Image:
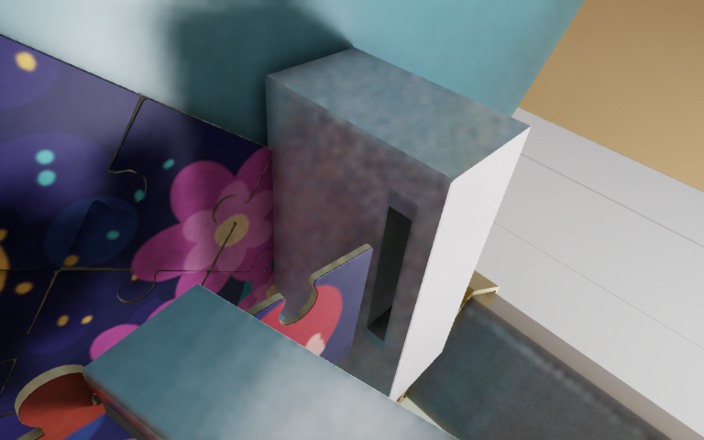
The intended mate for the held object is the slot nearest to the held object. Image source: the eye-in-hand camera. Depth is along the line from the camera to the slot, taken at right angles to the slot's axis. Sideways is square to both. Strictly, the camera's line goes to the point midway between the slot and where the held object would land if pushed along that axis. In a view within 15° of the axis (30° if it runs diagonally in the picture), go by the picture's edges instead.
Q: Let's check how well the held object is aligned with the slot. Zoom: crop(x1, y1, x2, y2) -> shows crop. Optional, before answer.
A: crop(220, 140, 440, 360)
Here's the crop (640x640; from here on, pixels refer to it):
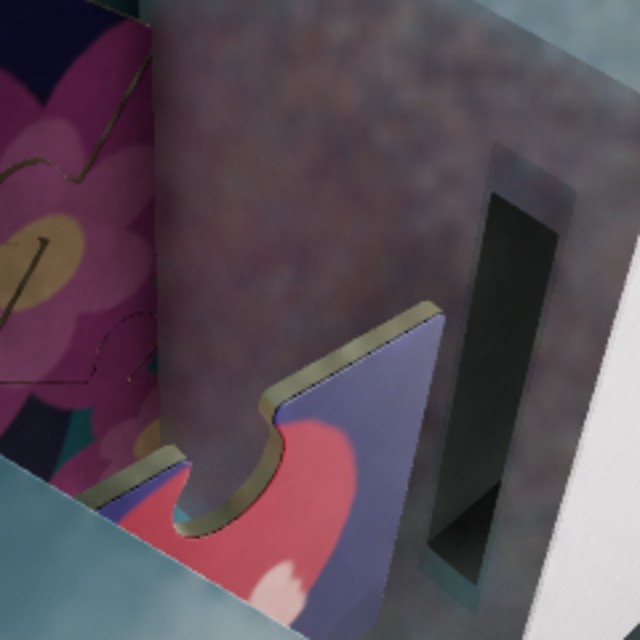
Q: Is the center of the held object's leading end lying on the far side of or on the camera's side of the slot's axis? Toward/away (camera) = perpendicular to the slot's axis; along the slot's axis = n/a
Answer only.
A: far side
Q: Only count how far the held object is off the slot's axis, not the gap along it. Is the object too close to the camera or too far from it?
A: Too far
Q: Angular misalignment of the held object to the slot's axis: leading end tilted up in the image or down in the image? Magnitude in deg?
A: down, 5 degrees
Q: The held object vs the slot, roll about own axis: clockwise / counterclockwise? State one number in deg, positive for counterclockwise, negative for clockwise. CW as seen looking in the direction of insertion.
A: -1
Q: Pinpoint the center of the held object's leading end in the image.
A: [401, 478]
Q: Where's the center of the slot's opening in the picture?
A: [483, 412]
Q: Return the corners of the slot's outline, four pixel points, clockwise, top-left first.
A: [491, 190], [559, 234], [476, 587], [426, 545]
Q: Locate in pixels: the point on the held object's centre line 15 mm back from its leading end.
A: [277, 560]
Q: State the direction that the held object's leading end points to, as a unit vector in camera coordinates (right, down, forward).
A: [0.73, -0.37, 0.58]
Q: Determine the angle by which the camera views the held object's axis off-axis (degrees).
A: 59 degrees
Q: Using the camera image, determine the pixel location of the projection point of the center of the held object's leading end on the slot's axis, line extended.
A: [416, 466]
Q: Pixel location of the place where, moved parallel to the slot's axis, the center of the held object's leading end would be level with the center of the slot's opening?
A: [466, 425]
